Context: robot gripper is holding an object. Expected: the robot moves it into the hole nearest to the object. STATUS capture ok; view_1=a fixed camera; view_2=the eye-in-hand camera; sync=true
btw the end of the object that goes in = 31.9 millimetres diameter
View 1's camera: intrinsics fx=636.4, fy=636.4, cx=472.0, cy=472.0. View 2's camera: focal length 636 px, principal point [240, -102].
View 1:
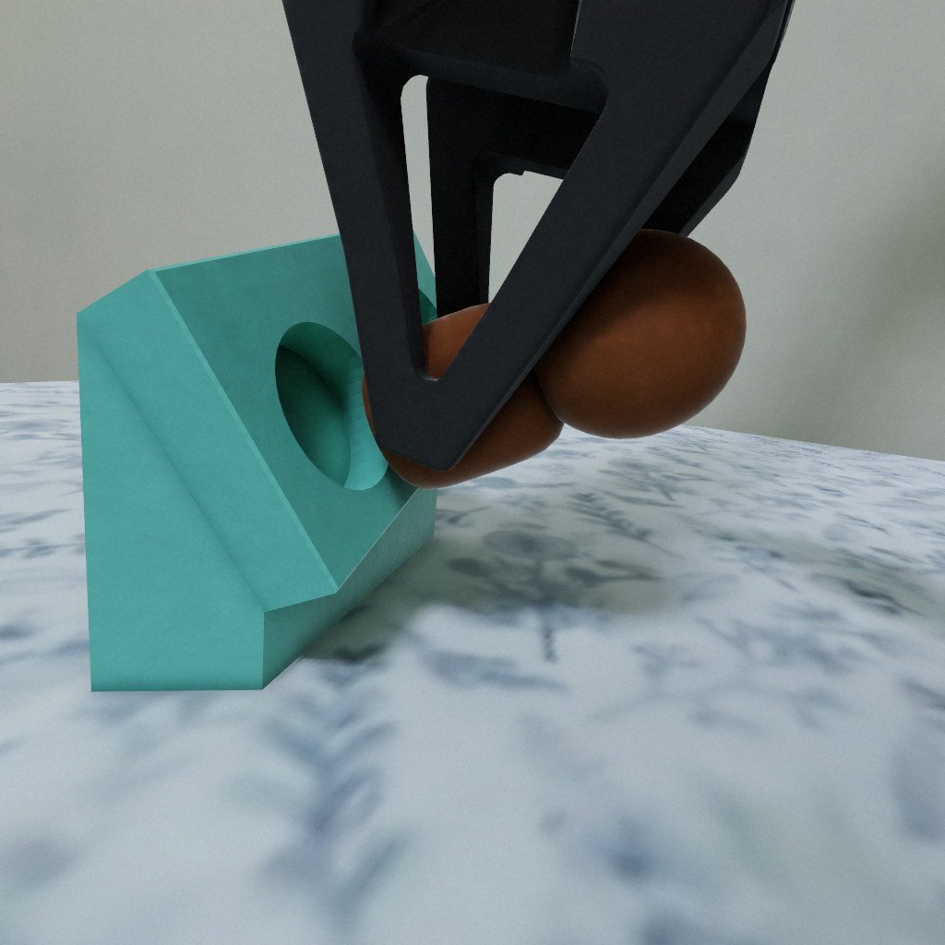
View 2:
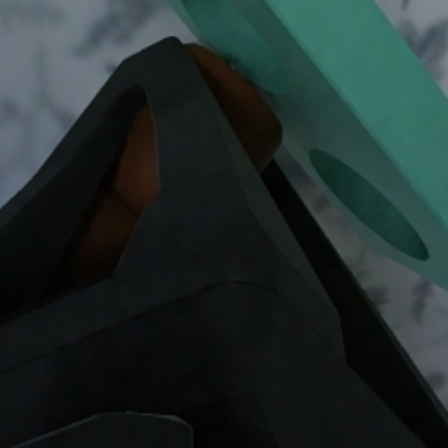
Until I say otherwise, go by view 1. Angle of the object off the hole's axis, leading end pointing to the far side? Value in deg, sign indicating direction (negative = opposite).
-2

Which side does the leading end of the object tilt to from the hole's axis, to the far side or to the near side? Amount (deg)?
2 degrees to the near side

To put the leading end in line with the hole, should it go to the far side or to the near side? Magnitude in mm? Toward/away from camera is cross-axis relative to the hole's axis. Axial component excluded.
13 mm to the near side

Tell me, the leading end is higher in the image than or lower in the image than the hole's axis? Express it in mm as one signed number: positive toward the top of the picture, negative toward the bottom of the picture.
-7

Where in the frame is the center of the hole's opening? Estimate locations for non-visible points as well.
[339, 405]

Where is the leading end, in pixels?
[401, 419]

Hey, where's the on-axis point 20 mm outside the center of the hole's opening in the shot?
[429, 368]

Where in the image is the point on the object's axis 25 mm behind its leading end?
[513, 379]

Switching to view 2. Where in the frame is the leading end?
[235, 87]

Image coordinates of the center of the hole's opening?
[230, 37]

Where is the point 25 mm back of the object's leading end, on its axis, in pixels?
[155, 176]

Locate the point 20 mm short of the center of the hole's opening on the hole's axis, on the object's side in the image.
[161, 106]

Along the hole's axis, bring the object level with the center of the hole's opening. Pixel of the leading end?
[246, 75]

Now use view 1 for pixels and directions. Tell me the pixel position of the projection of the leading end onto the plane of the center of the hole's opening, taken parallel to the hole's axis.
[386, 425]

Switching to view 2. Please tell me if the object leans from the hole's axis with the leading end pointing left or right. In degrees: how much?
1 degree left
